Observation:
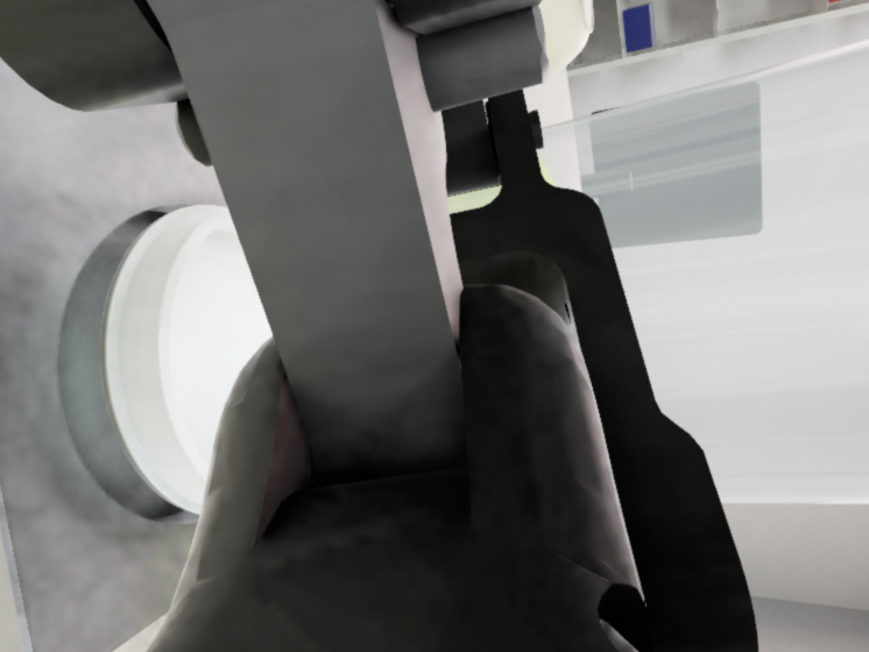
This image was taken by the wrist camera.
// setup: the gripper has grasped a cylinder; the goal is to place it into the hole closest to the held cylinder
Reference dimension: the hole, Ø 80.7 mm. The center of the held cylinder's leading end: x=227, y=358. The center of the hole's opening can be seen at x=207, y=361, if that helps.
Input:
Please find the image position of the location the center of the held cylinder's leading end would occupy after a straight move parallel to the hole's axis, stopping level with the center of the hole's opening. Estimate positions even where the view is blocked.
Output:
x=208, y=358
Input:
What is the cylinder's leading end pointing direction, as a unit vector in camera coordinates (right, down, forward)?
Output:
[-0.93, 0.10, 0.36]
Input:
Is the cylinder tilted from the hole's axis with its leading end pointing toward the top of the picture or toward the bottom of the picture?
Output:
down
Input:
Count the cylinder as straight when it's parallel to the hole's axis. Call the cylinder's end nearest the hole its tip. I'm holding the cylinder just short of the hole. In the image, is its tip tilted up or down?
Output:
Down
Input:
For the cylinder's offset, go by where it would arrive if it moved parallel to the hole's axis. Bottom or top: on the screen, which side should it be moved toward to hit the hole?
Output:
bottom
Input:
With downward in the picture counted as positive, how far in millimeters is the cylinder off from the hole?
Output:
-0.6 mm
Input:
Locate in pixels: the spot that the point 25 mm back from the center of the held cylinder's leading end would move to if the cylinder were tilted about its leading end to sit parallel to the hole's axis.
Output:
x=307, y=355
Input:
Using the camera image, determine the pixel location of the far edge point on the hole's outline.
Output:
x=301, y=358
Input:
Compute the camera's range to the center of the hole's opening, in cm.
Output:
16.9 cm
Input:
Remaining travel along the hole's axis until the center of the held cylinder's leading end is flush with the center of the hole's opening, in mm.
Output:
6.4 mm
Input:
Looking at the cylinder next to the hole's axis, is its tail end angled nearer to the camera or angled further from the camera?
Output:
further
